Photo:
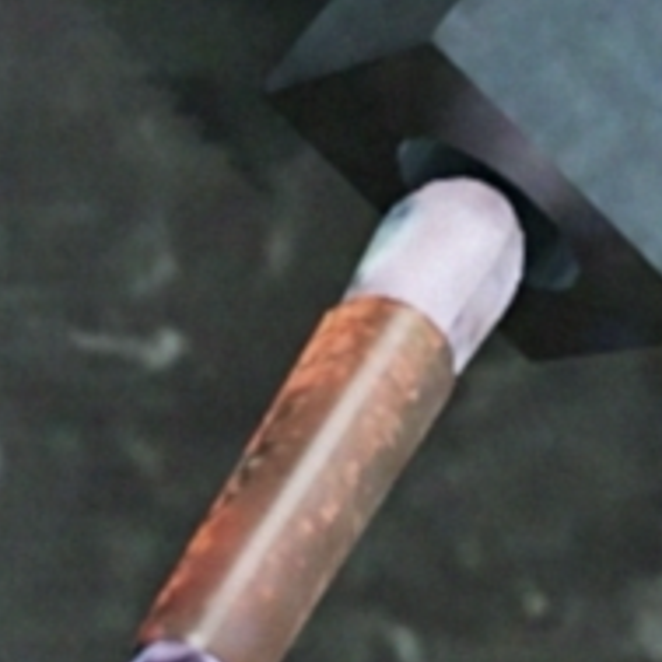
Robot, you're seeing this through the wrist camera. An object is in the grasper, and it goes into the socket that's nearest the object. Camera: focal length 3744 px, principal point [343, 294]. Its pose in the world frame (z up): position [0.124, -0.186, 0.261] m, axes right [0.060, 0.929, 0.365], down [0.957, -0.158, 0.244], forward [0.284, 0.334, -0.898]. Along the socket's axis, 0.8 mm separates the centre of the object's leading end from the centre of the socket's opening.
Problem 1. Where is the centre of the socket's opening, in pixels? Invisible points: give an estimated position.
[487, 214]

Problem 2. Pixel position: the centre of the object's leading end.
[481, 203]

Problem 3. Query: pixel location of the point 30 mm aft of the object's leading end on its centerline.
[301, 495]

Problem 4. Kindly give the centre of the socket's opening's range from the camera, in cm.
24.9 cm

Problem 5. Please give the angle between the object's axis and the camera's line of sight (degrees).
43°

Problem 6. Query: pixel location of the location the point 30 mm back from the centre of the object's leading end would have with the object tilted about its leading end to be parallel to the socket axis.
[205, 549]

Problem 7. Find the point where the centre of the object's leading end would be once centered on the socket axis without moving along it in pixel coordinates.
[479, 224]

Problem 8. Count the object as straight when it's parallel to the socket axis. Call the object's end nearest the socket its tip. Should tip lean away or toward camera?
toward

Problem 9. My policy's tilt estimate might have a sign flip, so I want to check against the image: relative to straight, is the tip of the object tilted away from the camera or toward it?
The tip is tilted away from the camera.

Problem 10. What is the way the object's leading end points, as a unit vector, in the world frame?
[-0.35, 0.69, -0.63]

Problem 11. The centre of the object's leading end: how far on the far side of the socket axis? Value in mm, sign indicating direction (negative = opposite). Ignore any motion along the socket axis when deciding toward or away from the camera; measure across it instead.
-3.1

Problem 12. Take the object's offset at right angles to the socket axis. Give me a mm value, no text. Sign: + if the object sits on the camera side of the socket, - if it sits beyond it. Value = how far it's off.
3.1

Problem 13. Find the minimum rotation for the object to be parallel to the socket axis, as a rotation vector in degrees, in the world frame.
[19, 16, 7]

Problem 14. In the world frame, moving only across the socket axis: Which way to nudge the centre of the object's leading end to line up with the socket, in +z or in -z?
-z

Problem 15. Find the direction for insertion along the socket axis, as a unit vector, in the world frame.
[-0.57, 0.78, -0.26]

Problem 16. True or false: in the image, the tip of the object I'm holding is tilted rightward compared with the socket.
False

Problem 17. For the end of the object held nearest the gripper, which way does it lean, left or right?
right

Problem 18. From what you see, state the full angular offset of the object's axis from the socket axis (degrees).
25°
